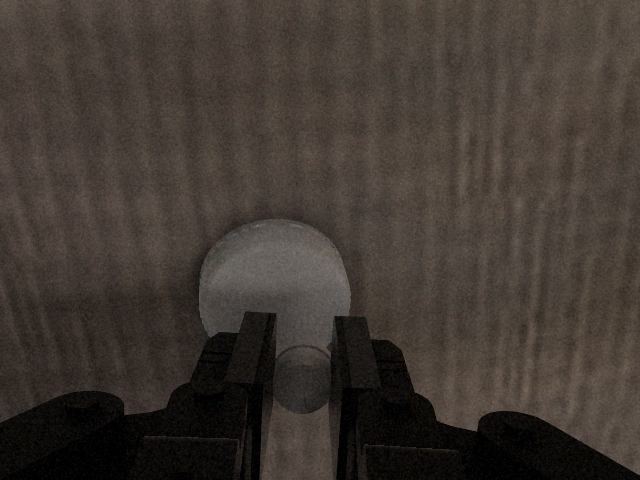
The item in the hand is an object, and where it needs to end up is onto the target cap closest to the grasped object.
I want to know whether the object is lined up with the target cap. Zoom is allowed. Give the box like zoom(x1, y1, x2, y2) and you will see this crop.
zoom(150, 160, 430, 440)
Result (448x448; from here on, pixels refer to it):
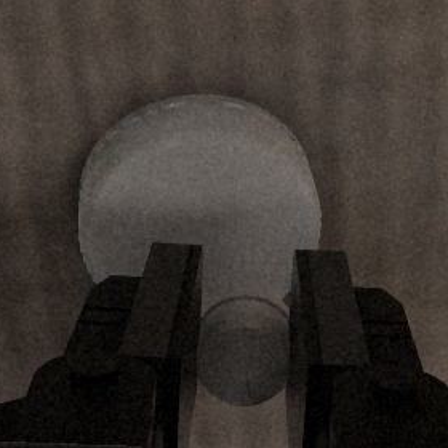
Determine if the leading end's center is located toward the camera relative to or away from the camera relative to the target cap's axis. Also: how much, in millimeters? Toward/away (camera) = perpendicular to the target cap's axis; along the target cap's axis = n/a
Away, 2.7 mm
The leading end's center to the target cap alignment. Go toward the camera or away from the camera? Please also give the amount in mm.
Toward, 2.7 mm
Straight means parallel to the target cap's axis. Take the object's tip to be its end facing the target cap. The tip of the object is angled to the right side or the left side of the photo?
It is angled to the right side.
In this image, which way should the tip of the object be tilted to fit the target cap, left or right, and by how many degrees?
Left, 7 degrees
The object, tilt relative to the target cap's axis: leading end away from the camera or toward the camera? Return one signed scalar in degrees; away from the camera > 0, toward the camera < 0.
12
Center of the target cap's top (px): x=202, y=239
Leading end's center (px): x=245, y=331
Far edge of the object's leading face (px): x=251, y=376
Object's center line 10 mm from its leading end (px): x=243, y=366
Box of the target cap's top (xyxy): [82, 135, 320, 334]
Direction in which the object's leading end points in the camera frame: [0.01, -0.30, 0.95]
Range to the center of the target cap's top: 18.4 cm
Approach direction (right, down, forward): [-0.14, -0.47, 0.87]
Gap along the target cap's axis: 21.0 mm
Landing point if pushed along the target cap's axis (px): x=230, y=248
